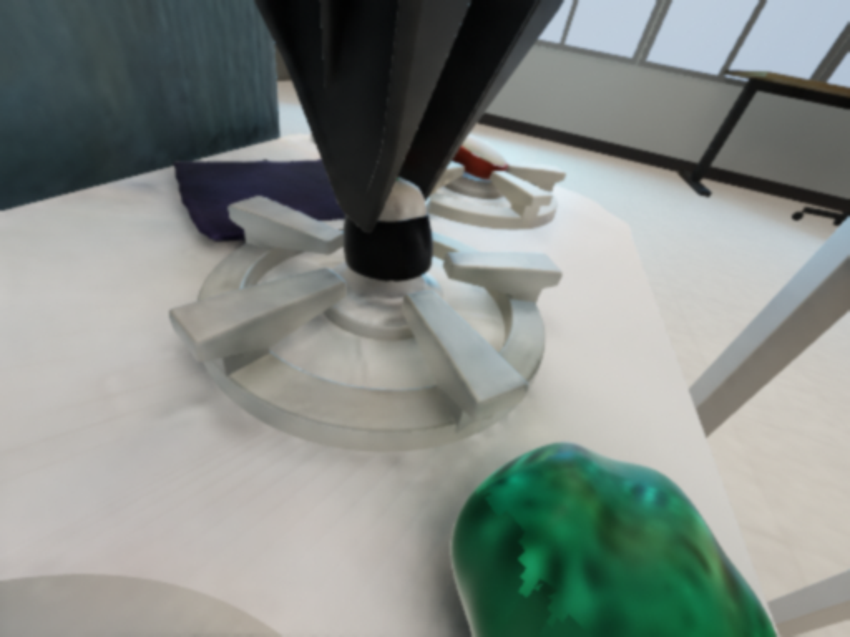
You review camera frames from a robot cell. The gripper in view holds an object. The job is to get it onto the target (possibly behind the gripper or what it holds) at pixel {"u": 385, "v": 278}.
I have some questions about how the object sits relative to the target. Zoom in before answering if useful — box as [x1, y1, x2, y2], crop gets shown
[300, 160, 490, 350]
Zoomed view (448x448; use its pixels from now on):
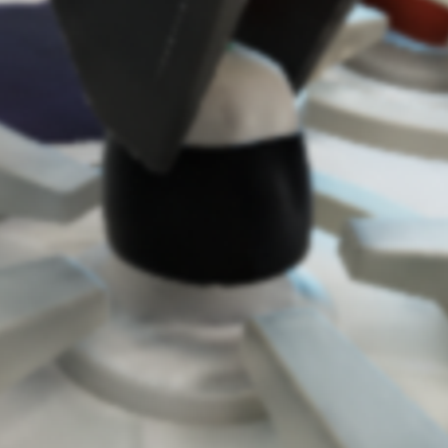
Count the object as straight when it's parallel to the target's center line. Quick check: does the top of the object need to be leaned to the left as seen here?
No.
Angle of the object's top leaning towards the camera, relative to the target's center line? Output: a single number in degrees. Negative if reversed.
-8.5
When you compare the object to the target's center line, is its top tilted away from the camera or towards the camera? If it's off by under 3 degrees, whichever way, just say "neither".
away
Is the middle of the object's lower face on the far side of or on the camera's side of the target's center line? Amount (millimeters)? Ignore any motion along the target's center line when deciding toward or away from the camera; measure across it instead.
6.3 mm to the camera's side
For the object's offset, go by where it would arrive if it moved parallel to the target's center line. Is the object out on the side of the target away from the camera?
No
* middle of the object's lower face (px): (203, 245)
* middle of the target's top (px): (202, 280)
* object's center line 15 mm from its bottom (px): (203, 147)
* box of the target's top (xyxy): [91, 226, 307, 345]
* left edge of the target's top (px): (92, 266)
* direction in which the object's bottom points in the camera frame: [-0.05, 0.86, 0.50]
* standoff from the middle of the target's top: 10.3 mm
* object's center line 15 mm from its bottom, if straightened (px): (213, 153)
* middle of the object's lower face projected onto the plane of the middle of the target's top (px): (196, 300)
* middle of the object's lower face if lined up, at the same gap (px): (208, 225)
